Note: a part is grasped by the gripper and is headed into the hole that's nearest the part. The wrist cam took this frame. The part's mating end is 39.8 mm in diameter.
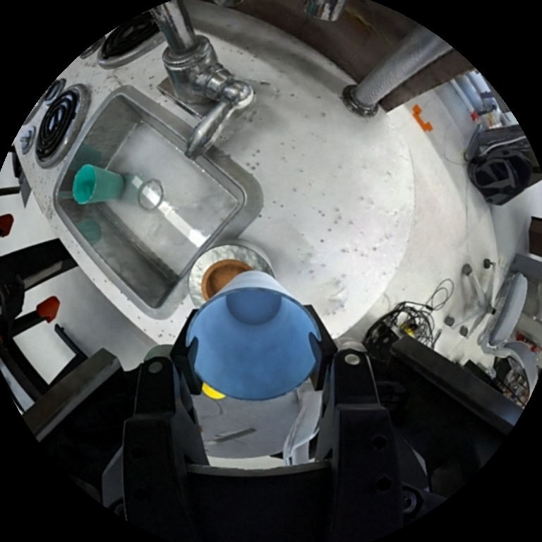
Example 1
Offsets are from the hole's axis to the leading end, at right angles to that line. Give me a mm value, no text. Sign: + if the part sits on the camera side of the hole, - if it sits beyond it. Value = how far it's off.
6.8
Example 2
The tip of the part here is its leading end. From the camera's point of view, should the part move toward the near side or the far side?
Toward the far side.
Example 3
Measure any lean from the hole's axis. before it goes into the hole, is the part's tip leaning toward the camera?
no
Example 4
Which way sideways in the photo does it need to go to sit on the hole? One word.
left
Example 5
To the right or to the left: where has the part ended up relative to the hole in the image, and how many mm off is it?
To the right, 17.3 mm
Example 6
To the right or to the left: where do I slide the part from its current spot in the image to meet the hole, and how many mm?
To the left, 17.3 mm
